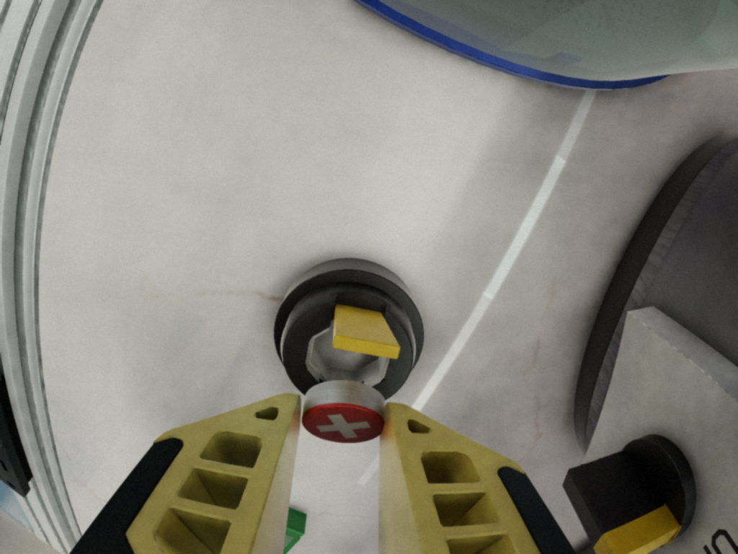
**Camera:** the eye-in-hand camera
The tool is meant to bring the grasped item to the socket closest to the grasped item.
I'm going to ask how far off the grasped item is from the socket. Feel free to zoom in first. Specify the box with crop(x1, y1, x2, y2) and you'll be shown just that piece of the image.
crop(230, 250, 450, 470)
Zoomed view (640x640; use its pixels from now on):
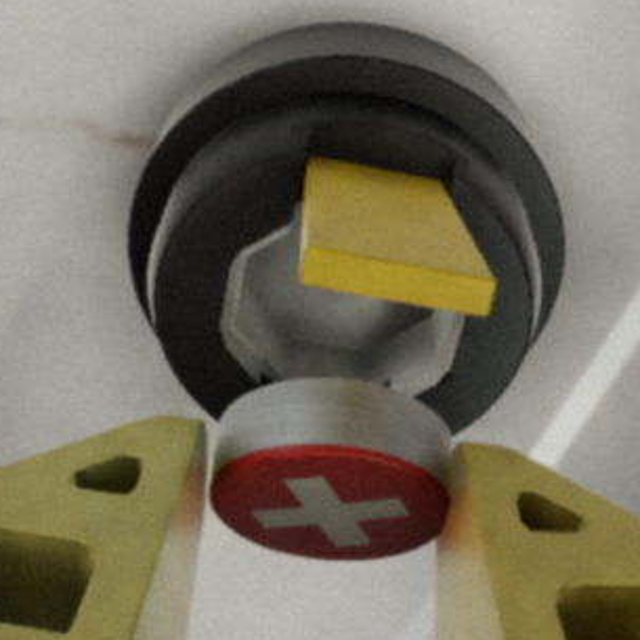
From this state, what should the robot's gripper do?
Swing the grasped item's back end 19.9 degrees nearer to the camera, pivoting on its leading end. Then slide it straight in.
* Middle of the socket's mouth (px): (340, 336)
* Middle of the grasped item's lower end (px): (335, 439)
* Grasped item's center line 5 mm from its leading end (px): (332, 485)
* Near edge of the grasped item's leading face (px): (336, 375)
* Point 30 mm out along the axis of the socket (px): (331, 529)
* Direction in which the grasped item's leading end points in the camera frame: [0.02, -0.64, 0.77]
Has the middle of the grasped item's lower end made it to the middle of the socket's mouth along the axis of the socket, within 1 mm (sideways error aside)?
No
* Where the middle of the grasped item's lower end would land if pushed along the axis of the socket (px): (339, 335)
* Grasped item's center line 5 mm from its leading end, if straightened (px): (333, 474)
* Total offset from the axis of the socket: 0.0000 m
